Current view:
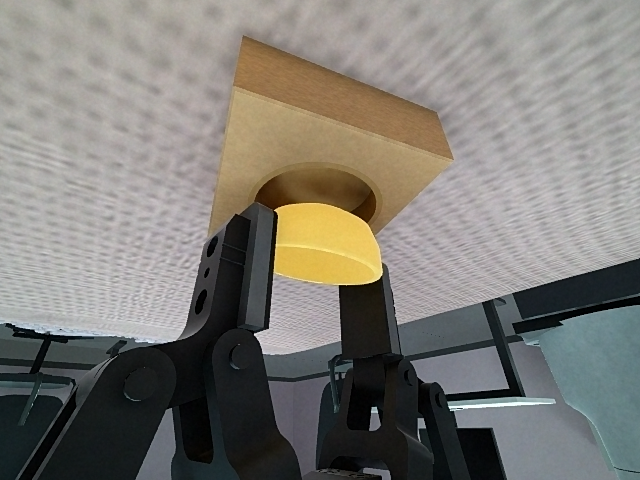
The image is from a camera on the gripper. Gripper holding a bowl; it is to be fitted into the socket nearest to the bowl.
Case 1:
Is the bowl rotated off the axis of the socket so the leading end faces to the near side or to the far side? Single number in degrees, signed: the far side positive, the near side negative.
-11
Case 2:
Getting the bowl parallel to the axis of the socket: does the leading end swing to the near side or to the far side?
far side
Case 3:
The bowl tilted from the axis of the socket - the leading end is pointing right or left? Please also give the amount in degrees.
right, 11°
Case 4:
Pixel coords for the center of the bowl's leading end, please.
(321,219)
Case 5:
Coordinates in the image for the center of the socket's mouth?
(315,210)
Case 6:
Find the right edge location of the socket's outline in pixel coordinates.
(375,208)
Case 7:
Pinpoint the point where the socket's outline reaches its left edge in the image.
(254,213)
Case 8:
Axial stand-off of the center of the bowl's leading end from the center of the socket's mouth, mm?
4 mm
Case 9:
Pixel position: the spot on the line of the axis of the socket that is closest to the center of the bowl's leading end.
(315,219)
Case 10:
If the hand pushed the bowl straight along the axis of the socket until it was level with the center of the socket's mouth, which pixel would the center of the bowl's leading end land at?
(320,210)
